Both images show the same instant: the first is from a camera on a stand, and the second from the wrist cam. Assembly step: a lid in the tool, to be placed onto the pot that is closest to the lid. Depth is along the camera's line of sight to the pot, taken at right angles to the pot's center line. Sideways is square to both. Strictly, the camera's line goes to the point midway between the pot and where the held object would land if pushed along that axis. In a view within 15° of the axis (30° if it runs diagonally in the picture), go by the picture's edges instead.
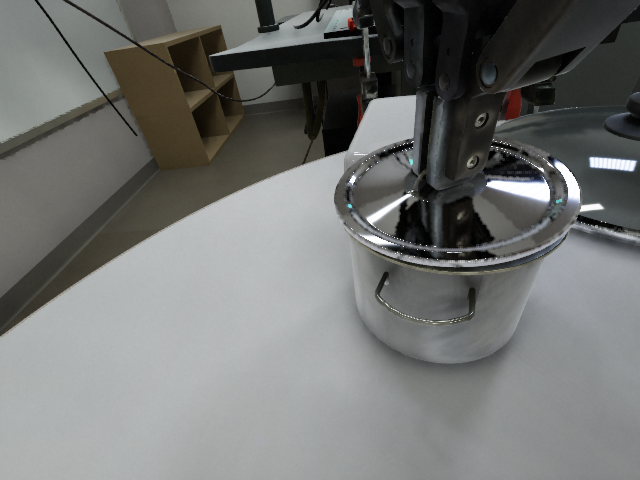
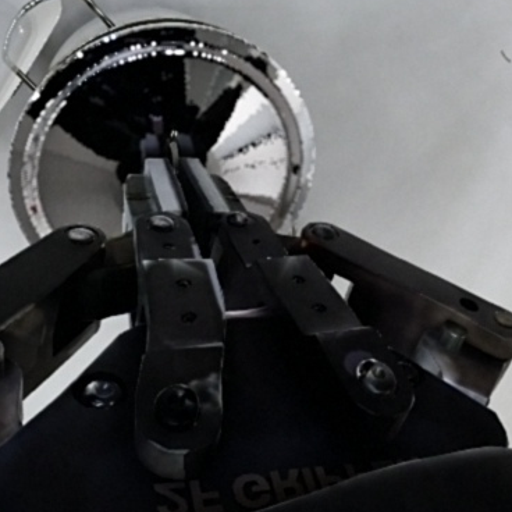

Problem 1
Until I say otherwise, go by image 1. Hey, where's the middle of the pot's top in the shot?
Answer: [443, 198]

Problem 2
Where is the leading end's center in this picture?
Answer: [443, 187]

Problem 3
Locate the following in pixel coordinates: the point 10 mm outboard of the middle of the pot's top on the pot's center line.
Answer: [445, 179]

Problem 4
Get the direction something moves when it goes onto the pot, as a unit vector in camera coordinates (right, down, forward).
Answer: [0.13, 0.78, 0.61]

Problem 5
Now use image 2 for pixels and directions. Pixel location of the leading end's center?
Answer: [165, 178]

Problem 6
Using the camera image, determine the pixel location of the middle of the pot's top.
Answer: [163, 168]

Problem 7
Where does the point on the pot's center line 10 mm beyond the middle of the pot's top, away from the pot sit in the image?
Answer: [168, 181]

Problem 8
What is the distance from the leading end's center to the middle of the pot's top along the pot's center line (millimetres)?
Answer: 5.8

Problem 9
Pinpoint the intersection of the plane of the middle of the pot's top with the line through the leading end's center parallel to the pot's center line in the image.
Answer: [163, 170]

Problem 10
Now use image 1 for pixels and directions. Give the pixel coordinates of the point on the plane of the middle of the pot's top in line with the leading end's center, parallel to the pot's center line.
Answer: [441, 198]

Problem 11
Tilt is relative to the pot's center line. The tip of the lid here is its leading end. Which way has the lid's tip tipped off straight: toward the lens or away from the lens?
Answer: Away from the lens, by 4°.

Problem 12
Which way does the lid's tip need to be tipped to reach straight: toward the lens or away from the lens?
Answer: Toward the lens, by 4°.

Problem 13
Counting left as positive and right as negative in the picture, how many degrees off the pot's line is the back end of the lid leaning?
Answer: 2°

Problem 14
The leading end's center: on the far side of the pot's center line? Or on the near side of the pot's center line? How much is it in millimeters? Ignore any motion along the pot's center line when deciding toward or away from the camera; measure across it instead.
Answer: 0.4 mm to the near side

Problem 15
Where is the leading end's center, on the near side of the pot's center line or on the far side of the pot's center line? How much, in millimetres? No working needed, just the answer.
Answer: 0.4 mm to the near side
